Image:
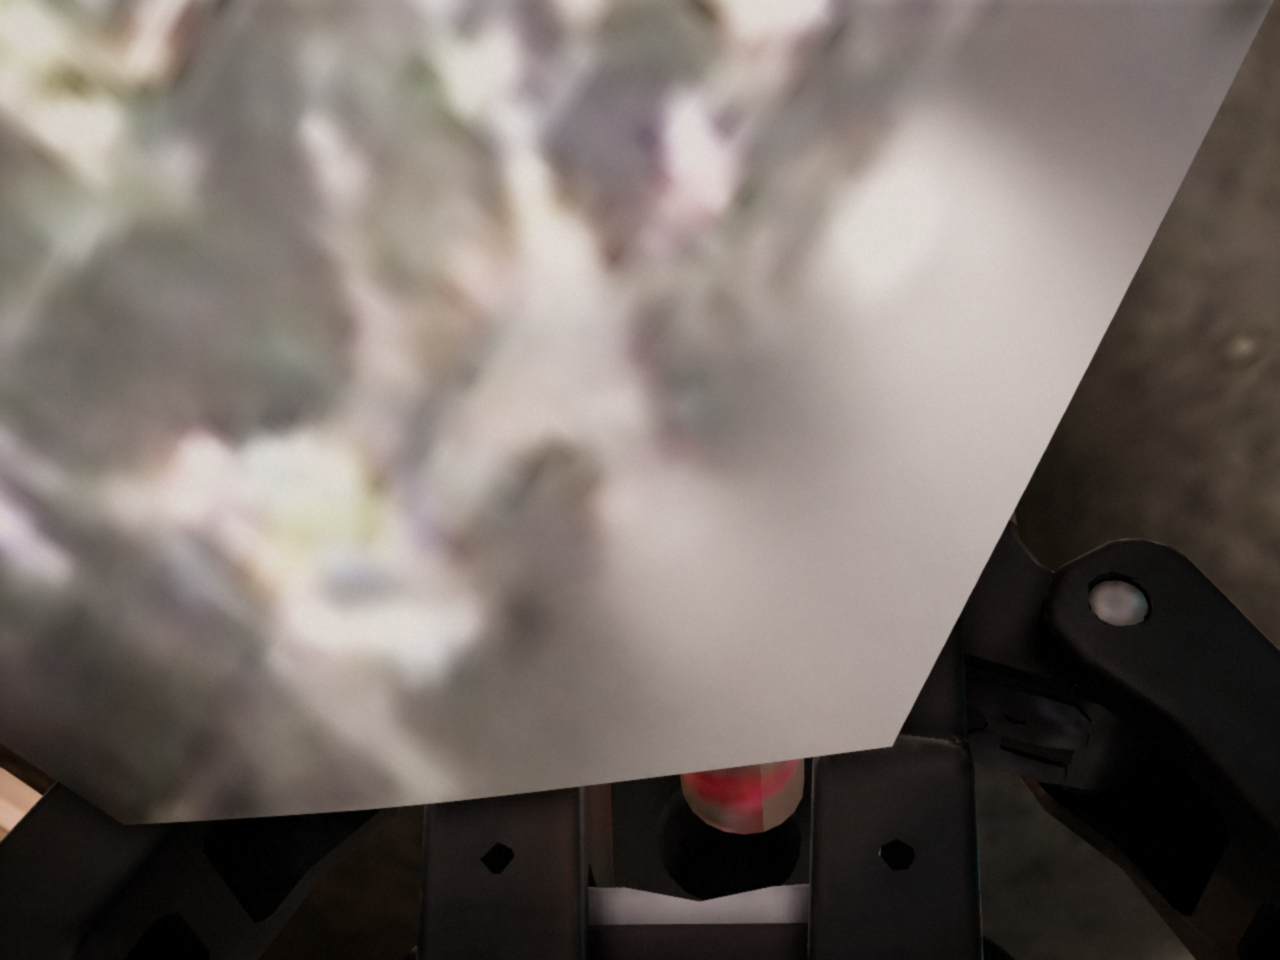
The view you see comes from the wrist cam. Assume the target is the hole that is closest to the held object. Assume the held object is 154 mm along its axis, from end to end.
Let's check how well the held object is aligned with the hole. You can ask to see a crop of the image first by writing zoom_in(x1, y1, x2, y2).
zoom_in(540, 540, 960, 960)
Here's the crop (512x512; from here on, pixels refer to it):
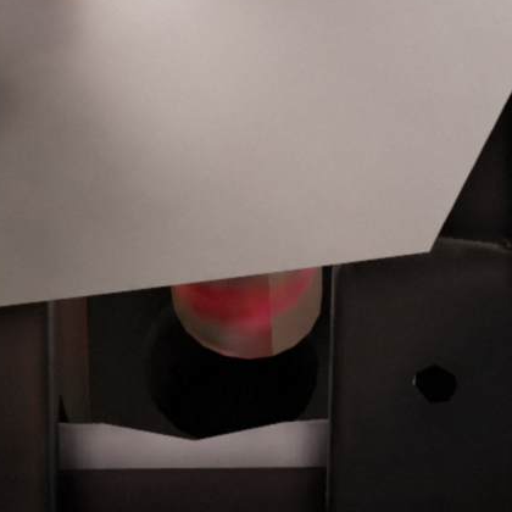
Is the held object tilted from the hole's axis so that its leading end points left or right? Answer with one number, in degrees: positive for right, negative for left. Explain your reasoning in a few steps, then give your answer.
Leading end at (246, 293)
10 mm back along its center line: (242, 251)
If it were straight, that would be at (242, 260)
The difference has a component of 1.6 px right
At about 8.1 px/mm, that's 1.6 / 8.1 = 0.2 mm
Its tail end leans asin(0.2 / 10) = 1° that way, so its leading end points left
=> -1
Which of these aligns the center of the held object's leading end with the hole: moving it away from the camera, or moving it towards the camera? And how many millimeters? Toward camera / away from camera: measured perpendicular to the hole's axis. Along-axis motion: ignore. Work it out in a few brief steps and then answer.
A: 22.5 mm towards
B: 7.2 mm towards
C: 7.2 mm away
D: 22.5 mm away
Leading end at (246, 293), hole at (229, 361)
Gap along the axis ≈ 3.8 mm
Pushed straight in, it lands at (248, 305)
Its miss has a component of 53.2 px away from the camera
Scale that way ≈ 7.39 px/mm
Offset = 53.2 / 7.39 = 7.2 mm
=> B
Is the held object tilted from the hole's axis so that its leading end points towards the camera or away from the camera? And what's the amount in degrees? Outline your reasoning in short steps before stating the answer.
If it were straight, the held object would be seen about 24° from end-on
It's seen about 31° from end-on
Its tail end leans 31 - 24 = 7° away from the camera, so its leading end points towards the camera
=> towards, 7°
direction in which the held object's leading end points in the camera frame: [0.10, 0.67, 0.74]
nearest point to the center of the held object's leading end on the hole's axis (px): (227, 350)
